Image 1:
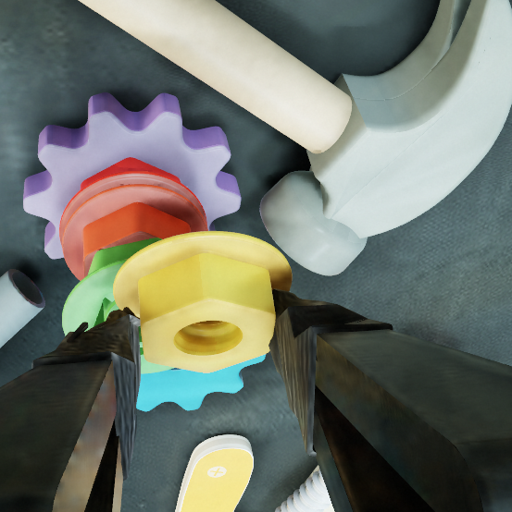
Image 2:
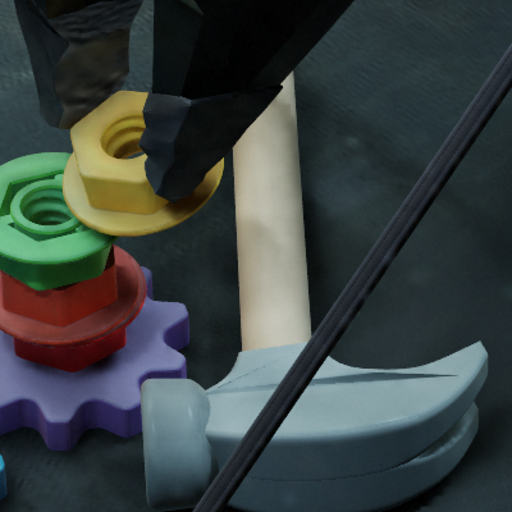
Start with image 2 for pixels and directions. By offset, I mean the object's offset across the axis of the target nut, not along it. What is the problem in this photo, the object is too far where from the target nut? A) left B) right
B
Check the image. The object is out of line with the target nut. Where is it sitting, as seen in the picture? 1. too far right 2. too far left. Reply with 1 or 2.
1
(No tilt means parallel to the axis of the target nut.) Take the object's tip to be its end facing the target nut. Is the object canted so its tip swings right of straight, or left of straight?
Right
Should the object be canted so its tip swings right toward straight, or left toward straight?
Left
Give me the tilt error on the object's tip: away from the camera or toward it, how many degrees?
Away from the camera, 6.2°
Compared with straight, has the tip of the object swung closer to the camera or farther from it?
farther
